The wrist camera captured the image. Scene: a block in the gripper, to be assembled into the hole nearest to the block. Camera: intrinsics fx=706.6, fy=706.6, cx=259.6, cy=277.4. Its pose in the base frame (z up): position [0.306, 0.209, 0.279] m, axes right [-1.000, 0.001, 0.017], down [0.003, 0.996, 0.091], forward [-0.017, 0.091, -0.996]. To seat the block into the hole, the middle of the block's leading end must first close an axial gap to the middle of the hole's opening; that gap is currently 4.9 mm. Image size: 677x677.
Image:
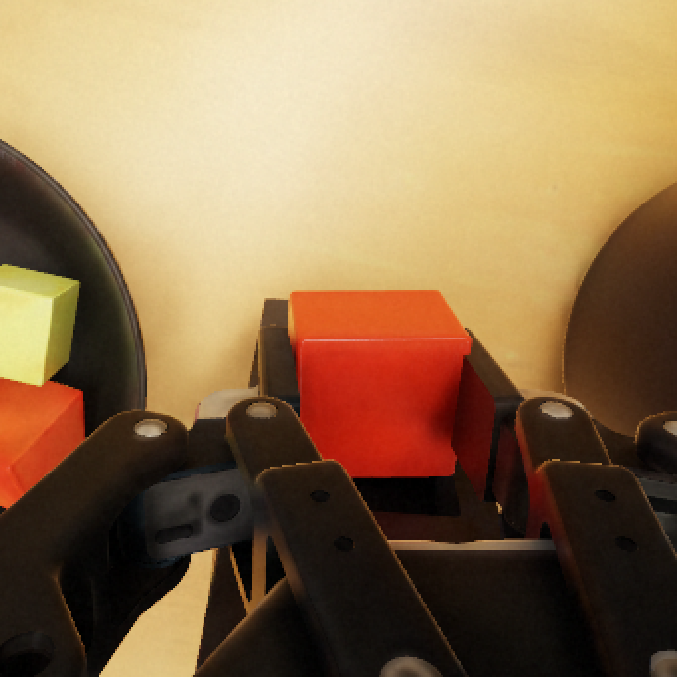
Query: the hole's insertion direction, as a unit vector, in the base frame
[0.00, 0.93, -0.36]
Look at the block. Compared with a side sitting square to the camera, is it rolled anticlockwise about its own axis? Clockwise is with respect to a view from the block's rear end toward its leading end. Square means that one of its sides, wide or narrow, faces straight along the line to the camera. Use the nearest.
yes
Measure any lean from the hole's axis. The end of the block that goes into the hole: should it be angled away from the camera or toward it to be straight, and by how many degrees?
Away from the camera, 4°
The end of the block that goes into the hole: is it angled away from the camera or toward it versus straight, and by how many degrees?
Toward the camera, 4°
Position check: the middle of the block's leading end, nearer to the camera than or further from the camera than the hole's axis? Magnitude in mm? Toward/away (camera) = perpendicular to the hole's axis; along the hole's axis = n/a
further, 1 mm
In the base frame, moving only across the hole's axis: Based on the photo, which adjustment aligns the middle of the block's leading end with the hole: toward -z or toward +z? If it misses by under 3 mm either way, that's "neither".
neither
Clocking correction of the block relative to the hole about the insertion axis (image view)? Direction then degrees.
CW 7 deg
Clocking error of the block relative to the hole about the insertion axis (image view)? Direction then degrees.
CCW 7 deg
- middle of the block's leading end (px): (364, 445)
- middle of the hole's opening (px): (363, 463)
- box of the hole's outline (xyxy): [272, 418, 461, 517]
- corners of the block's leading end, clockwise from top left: (285, 416), (426, 415), (454, 478), (292, 480)
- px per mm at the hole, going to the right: 4.2
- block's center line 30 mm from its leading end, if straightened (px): (374, 337)
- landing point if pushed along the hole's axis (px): (363, 461)
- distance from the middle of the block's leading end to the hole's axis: 1 mm
